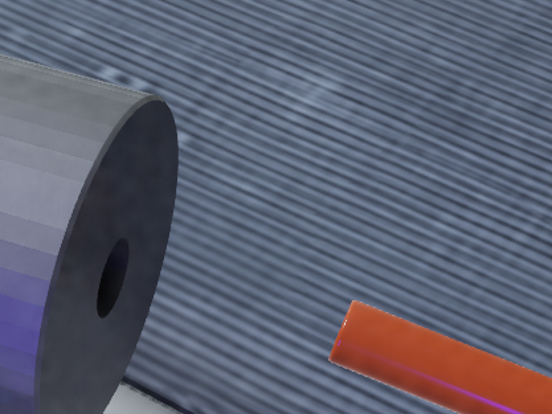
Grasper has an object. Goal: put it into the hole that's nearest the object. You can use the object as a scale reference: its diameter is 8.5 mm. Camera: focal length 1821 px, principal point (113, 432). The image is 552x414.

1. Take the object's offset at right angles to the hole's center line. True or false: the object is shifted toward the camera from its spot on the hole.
True
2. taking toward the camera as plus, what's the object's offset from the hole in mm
+1.8 mm
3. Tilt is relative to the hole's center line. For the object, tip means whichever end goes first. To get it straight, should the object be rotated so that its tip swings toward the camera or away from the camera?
Away from the camera
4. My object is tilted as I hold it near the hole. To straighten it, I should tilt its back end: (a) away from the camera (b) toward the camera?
b
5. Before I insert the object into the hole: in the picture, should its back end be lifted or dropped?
Lifted
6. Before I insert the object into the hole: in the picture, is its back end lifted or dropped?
Dropped
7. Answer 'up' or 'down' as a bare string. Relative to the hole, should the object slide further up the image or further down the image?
down
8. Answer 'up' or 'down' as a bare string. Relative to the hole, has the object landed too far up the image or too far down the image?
up
